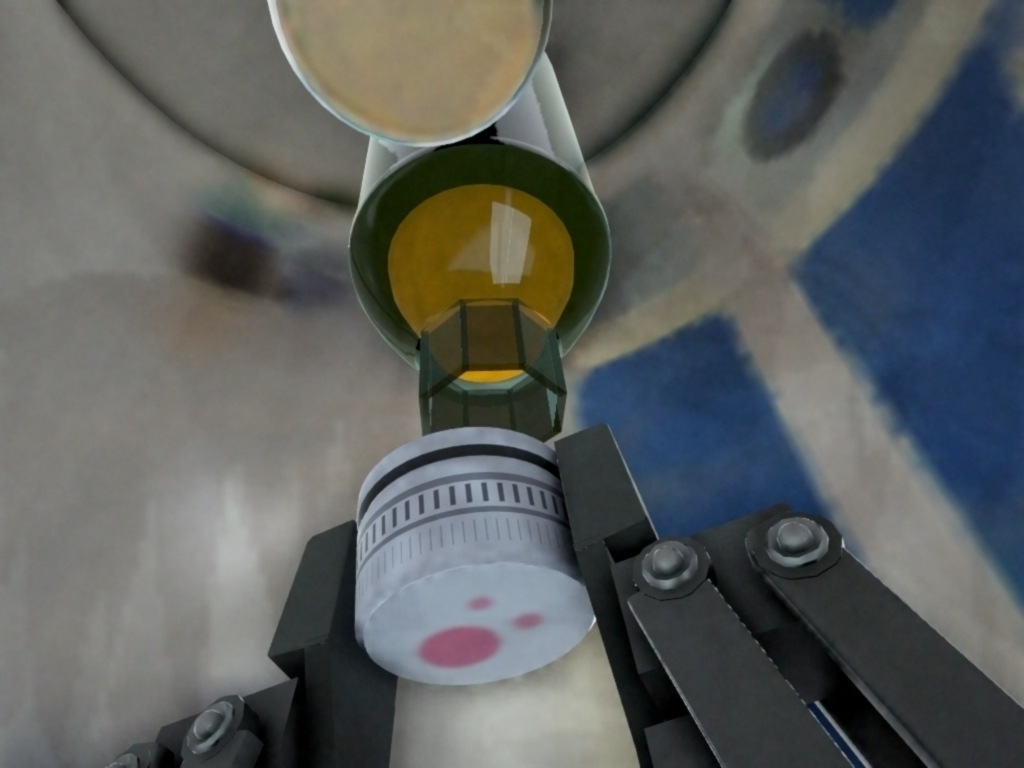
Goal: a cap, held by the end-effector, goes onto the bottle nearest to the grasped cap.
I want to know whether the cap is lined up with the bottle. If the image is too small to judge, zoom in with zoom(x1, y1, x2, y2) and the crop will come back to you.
zoom(230, 298, 700, 768)
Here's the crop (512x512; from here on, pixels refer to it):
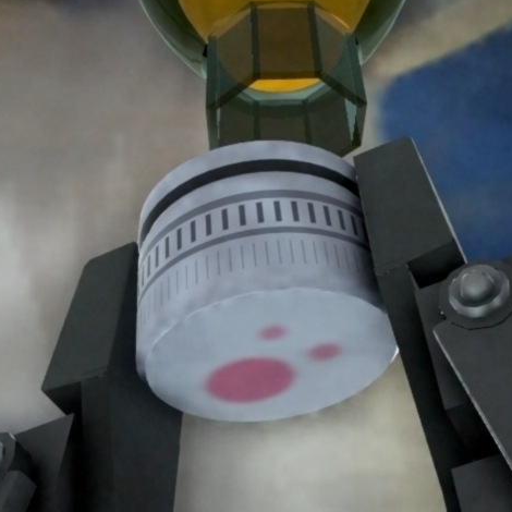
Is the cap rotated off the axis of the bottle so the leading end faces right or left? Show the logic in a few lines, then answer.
Leading end at [258, 223]
10 mm back along its center line: [266, 292]
If it were straight, that would be at [260, 297]
The difference has a component of 6.3 px right
At about 8.75 px/mm, that's 6.3 / 8.75 = 0.7 mm
Its rear end leans asin(0.7 / 10) = 4° that way, so its leading end points left
Answer: left
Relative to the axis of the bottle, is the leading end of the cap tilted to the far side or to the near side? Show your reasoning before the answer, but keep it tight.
If it were straight, the cap would be seen about 57° from end-on
It's seen about 51° from end-on
Its rear end leans 57 - 51 = 6° to the near side, so its leading end points to the far side
Answer: far side
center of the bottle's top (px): [287, 128]
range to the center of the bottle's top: 9.9 cm
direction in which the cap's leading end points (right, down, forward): [-0.14, -0.65, 0.75]
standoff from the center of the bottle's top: 15.7 mm
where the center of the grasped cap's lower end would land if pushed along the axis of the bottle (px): [256, 128]
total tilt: 7 degrees
